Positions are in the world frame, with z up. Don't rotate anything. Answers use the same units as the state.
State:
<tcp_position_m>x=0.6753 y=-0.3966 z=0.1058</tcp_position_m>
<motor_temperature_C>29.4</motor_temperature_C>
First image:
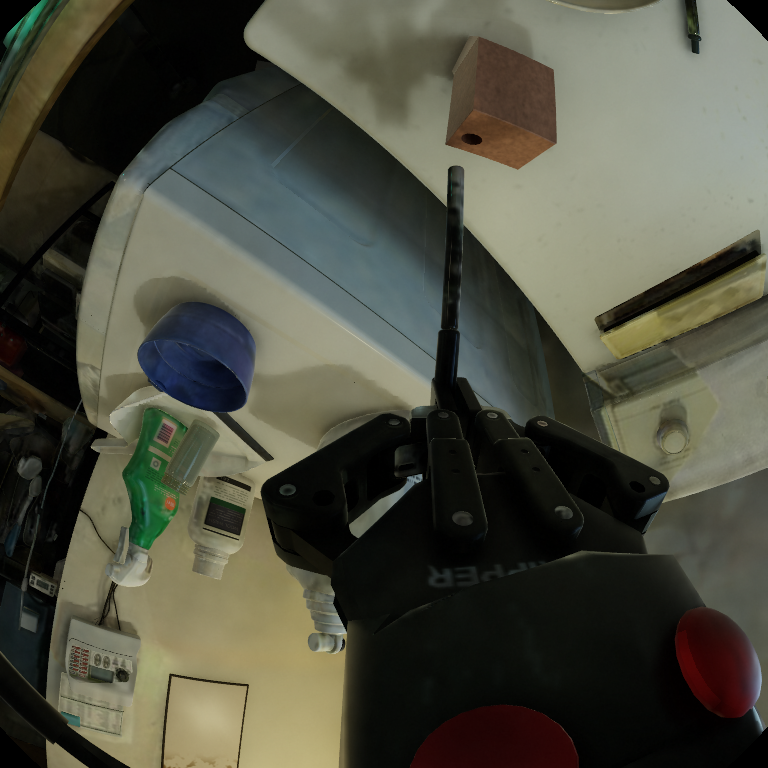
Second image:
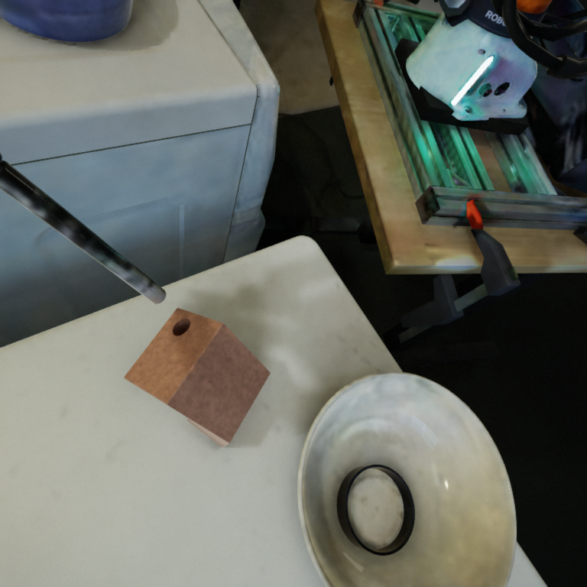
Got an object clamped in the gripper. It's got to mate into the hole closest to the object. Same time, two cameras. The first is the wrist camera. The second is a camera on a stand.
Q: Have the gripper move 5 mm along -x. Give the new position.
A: x=0.6703 y=-0.3966 z=0.1058

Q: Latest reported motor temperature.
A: 29.4 C
